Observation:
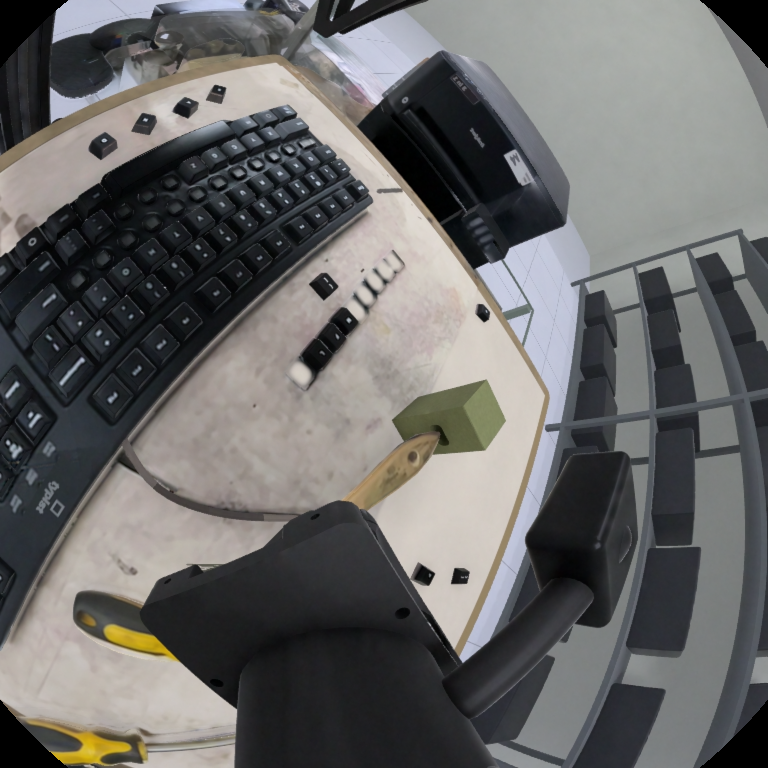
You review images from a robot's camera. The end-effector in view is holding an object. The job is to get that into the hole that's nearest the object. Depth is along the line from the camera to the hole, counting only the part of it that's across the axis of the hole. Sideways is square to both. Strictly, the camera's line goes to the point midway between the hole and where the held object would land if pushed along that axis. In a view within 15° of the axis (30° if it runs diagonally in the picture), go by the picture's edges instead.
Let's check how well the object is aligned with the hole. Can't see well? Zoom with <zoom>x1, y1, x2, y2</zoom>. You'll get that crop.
<zoom>370, 400, 470, 500</zoom>
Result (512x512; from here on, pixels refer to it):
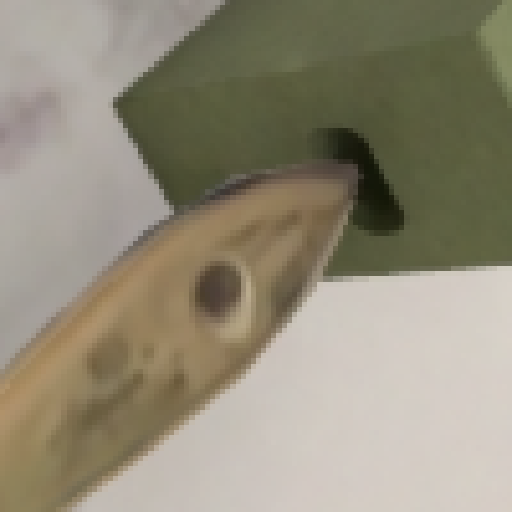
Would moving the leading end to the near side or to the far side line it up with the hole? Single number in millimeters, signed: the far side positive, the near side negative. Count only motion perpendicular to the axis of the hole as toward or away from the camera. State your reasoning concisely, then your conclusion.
Leading end at (347,170), hole at (356,181)
Gap along the axis ≈ 2.1 mm
Pushed straight in, it lands at (355,161)
Its miss has a component of 13.3 px to the near side
Scale that way ≈ 4.55 px/mm
Offset = 13.3 / 4.55 = 2.9 mm
Final answer: 2.9
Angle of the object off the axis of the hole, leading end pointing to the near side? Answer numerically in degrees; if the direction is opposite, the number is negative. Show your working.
If it were straight, the object would be seen about 51° from end-on
It's seen about 48° from end-on
Its tail end leans 51 - 48 = 3° to the near side, so its leading end points to the far side
Final answer: -3
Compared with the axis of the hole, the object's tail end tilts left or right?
left
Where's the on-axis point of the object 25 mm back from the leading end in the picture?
(242,266)
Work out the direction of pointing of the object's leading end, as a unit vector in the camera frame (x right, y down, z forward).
[0.65, -0.41, 0.64]
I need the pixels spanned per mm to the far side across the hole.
4.5
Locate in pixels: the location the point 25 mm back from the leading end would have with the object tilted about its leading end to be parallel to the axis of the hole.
(245,278)
